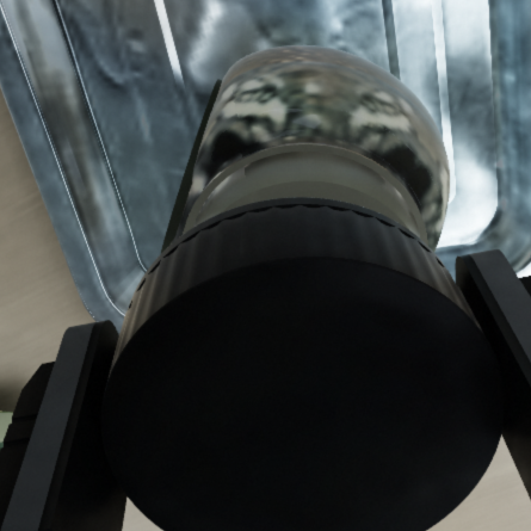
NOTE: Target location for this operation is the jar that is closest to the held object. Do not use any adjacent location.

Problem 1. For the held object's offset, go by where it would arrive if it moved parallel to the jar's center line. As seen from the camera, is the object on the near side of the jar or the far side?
near
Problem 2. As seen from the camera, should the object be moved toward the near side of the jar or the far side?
far
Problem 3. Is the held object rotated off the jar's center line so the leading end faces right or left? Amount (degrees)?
left, 3°
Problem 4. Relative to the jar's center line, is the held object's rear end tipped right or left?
right
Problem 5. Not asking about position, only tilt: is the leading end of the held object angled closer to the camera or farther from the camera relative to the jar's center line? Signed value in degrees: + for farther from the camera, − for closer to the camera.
0
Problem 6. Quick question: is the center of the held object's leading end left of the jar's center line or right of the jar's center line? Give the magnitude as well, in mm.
left, 2.6 mm
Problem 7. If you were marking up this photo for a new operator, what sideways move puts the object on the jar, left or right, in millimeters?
Right, 2.6 mm
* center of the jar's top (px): (306, 291)
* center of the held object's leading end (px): (295, 352)
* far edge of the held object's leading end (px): (300, 475)
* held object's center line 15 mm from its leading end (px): (301, 412)
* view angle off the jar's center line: 33°
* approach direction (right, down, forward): [0.02, -0.39, 0.92]
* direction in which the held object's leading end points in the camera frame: [-0.04, -0.38, 0.92]
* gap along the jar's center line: 26.1 mm
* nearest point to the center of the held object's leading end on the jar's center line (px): (310, 368)
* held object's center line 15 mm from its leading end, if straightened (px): (296, 412)
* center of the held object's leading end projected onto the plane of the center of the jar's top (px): (294, 277)
